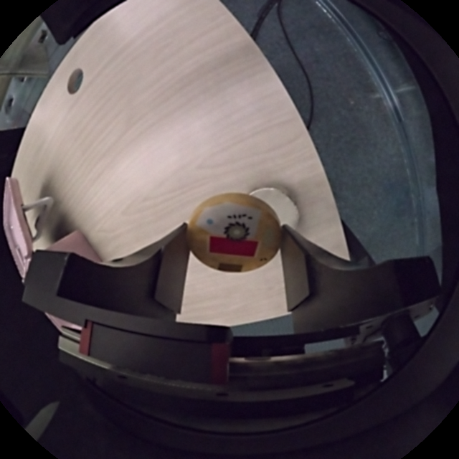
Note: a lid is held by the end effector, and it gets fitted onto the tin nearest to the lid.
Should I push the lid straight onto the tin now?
No. Tilt the lid's tail end 11.0° left and 12.5° closer to the camera, pivoting on its leading end. Move the lid 26.2 mm right and 7.9 mm farther from the camera. Then push it straight on.
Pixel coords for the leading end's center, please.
(234, 234)
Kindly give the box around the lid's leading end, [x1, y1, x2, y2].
[188, 192, 281, 265]
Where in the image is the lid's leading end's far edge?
(227, 264)
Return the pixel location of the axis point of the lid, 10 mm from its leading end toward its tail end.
(234, 243)
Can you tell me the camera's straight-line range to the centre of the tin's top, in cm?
21.4 cm
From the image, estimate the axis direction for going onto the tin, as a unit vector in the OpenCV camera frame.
[0.20, -0.41, 0.89]
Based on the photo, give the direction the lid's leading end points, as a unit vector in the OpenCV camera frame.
[0.04, -0.62, 0.78]
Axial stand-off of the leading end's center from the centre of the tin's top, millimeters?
Hard to tell at this size: about 60 to 83 mm. A closer look would settle it.
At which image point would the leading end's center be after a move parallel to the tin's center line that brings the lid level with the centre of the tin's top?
(246, 206)
